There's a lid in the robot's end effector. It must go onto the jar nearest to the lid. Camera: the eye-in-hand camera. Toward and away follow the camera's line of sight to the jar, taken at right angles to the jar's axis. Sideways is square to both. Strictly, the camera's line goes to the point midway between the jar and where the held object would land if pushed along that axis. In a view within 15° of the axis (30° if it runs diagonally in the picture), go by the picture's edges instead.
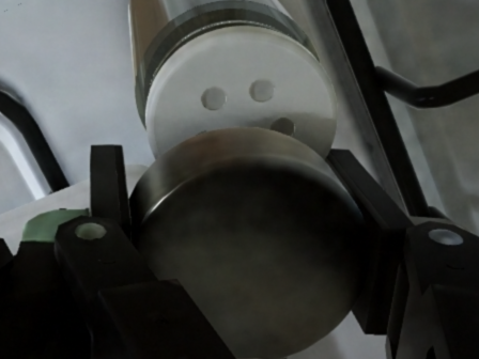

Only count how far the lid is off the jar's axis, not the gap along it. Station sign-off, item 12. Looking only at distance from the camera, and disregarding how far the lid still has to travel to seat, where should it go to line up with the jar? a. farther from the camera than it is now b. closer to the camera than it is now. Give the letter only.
b
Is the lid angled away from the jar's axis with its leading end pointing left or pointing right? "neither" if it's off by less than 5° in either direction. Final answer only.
neither
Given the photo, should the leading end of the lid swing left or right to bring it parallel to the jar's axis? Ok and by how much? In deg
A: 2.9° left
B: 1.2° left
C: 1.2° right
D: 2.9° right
D
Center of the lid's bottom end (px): x=233, y=227
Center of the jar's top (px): x=242, y=124
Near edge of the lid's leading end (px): x=200, y=131
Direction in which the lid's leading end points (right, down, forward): [0.00, -0.33, 0.94]
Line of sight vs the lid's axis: 33.1°
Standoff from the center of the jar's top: 13.7 mm
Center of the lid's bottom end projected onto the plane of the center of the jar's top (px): x=224, y=193
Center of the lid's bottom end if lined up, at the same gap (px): x=253, y=153
